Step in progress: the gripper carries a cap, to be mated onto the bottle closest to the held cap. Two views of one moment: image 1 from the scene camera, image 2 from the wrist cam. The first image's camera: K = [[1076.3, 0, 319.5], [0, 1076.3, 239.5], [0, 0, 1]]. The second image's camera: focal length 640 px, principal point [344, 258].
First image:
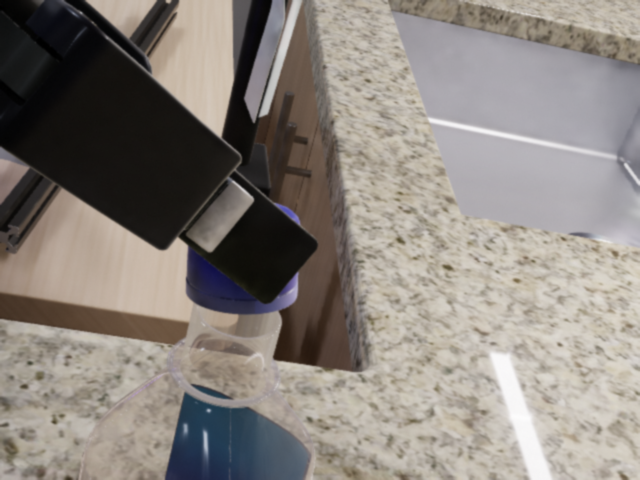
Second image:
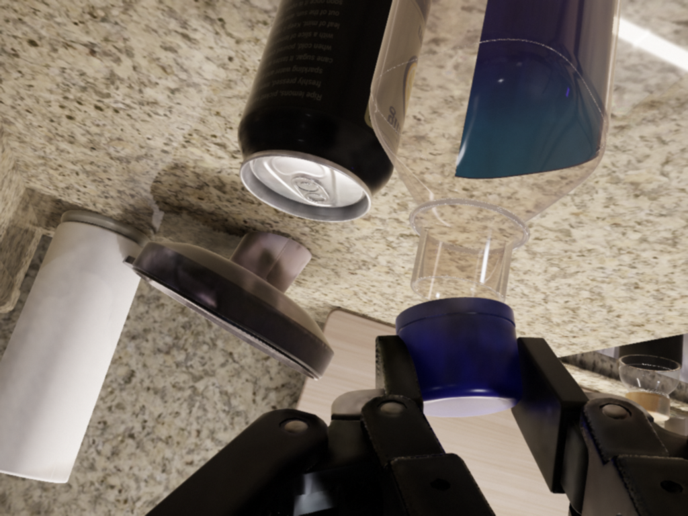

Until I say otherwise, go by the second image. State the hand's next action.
Swing the cap's back end 14° left and 3° away from the camera, pivoting on its leading end. Then guide it straight on.
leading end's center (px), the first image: [241, 293]
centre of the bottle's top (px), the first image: [237, 313]
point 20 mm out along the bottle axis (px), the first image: [252, 253]
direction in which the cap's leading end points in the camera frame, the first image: [-0.07, 0.94, 0.33]
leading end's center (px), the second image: [453, 317]
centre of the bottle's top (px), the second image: [456, 293]
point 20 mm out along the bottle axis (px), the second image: [444, 366]
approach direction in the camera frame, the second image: [0.22, -0.91, 0.34]
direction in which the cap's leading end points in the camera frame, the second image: [-0.02, -0.91, 0.42]
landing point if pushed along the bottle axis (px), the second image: [458, 293]
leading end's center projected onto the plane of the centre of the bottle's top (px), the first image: [236, 313]
